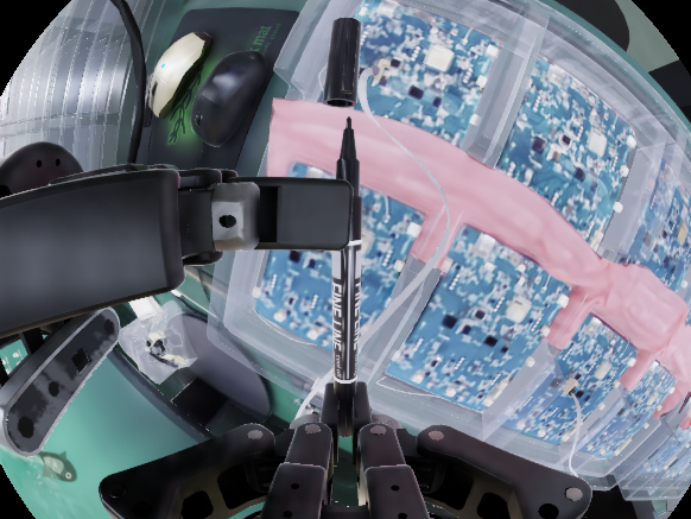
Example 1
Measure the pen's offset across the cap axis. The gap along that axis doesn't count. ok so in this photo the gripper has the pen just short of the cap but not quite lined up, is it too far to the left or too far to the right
too far to the right
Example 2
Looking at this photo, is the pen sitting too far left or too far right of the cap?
It's sitting too far right.
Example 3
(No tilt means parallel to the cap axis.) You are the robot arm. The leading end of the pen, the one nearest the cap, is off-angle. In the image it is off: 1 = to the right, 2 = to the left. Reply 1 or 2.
2
